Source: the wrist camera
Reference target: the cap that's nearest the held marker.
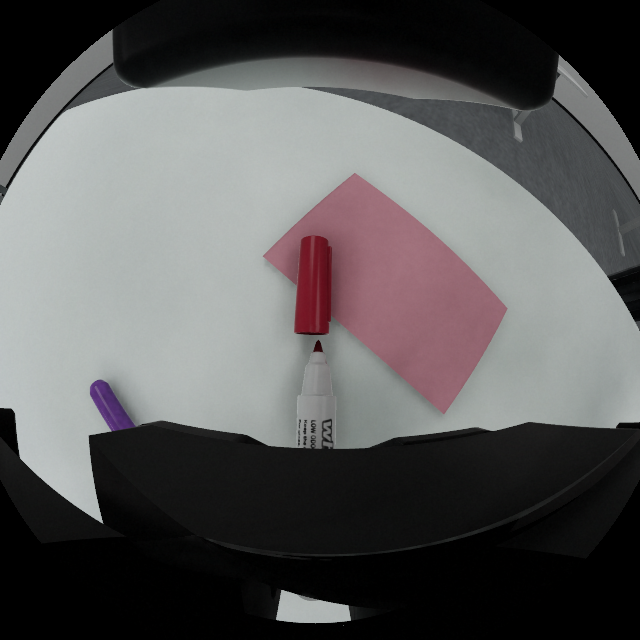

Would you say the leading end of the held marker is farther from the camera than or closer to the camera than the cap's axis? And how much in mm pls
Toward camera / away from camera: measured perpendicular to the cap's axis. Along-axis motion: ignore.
Can't tell exactly from this view: somewhere between 11 mm closer and 12 mm farther. I'd look again from closer, or from another side.
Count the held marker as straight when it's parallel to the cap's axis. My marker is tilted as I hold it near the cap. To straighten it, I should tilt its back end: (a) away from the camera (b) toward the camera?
a
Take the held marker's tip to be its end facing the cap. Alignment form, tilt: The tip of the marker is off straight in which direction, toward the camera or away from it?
The tip is off straight by 13° away from the camera.
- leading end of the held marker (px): [318, 339]
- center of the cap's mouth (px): [311, 333]
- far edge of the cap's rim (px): [311, 334]
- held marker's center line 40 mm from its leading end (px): [315, 431]
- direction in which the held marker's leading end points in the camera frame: [0.02, -0.93, 0.36]
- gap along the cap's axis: 2 mm
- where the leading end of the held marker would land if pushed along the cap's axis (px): [318, 334]
